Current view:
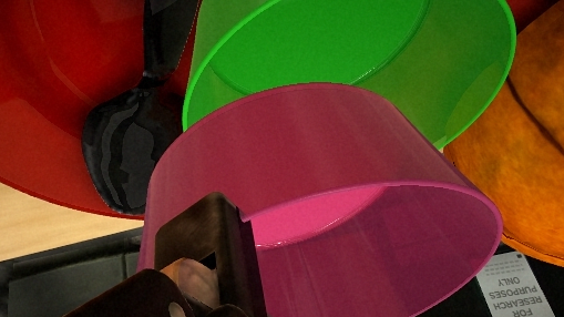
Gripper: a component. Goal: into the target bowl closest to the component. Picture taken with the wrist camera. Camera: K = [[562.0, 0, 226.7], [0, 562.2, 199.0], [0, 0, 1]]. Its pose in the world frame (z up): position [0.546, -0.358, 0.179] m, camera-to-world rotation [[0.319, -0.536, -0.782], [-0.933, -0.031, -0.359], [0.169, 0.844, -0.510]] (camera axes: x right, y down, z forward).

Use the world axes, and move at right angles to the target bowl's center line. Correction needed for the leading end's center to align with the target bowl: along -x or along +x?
+x

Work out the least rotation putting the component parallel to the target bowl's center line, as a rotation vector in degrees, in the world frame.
[-1, -4, 0]

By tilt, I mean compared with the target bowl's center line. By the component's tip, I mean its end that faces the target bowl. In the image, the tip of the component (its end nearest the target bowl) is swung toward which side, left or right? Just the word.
left

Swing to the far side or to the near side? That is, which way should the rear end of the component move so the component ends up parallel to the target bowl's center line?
Far side

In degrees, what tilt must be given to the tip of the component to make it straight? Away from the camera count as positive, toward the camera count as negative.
-2°

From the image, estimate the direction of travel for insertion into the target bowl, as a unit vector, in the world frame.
[0.00, 0.00, -1.00]

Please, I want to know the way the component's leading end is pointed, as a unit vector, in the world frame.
[-0.06, 0.02, -1.00]

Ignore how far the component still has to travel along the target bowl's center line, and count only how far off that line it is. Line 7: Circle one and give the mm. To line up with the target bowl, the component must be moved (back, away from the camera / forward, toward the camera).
Forward, toward the camera, 6.0 mm

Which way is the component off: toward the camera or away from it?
Away from the camera, 6.0 mm.
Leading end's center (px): (278, 176)
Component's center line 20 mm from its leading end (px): (292, 221)
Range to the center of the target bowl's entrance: 21.1 cm
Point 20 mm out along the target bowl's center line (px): (361, 150)
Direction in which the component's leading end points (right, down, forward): [-0.20, -0.81, 0.55]
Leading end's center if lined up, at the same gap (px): (358, 141)
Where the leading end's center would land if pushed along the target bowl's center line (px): (269, 141)
